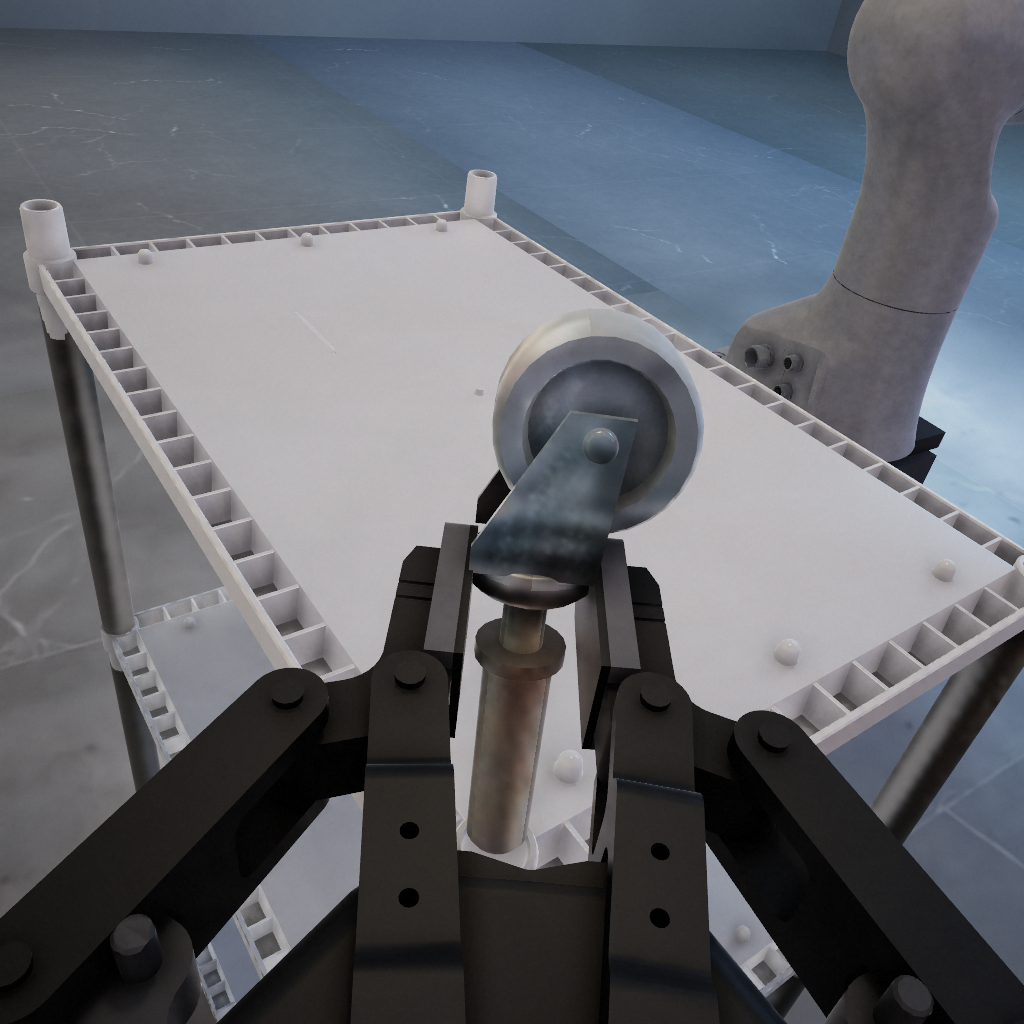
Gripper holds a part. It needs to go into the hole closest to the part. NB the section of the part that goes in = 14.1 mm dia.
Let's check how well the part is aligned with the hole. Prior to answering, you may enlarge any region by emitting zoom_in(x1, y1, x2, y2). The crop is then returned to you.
zoom_in(280, 590, 610, 920)
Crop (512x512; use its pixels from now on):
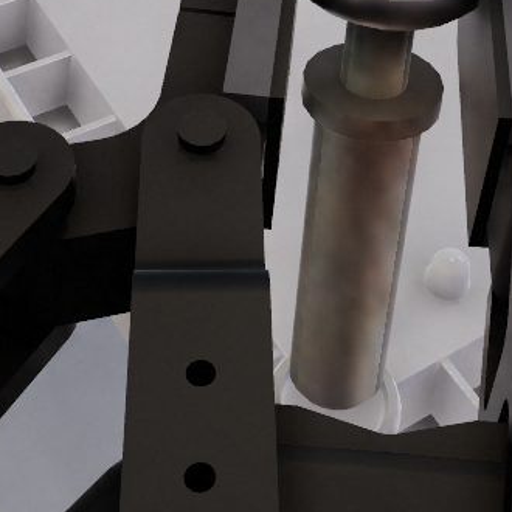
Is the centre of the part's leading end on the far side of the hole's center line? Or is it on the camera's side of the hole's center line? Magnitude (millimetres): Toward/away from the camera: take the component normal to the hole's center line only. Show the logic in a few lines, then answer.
Lower end at (334, 385), hole at (334, 397)
Gap along the axis ≈ 2.2 mm
Pushed straight in, it lands at (333, 394)
Its miss has a component of 2.3 px away from the camera
Scale that way ≈ 6.1 px/mm
Offset = 2.3 / 6.1 = 0.4 mm
Answer: Far side, 0.4 mm
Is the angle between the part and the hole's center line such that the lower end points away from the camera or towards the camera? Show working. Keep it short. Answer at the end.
If it were straight, the part would be seen about 34° from end-on
It's seen about 47° from end-on
Its top leans 47 - 34 = 13° away from the camera, so its lower end points towards the camera
Answer: Towards
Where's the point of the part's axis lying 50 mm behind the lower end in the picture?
(385, 92)
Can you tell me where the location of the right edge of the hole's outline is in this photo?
(385, 408)
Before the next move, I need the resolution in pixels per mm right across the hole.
6.9
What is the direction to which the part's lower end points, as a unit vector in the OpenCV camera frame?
[-0.14, 0.91, 0.38]
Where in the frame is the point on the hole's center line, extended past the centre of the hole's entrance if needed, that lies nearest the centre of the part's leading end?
(336, 388)
